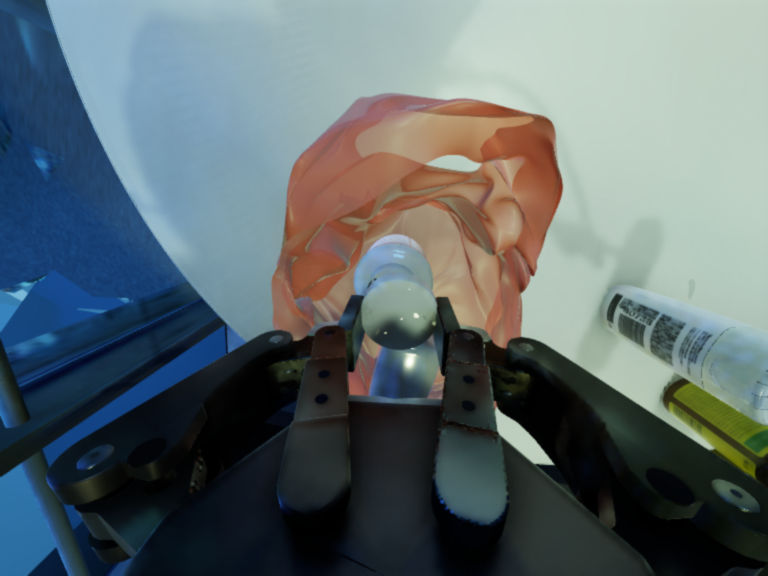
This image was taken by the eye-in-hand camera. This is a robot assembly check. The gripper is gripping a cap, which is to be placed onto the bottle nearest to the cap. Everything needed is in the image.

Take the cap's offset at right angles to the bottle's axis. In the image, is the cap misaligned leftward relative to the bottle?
No
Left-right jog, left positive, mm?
4.8 mm
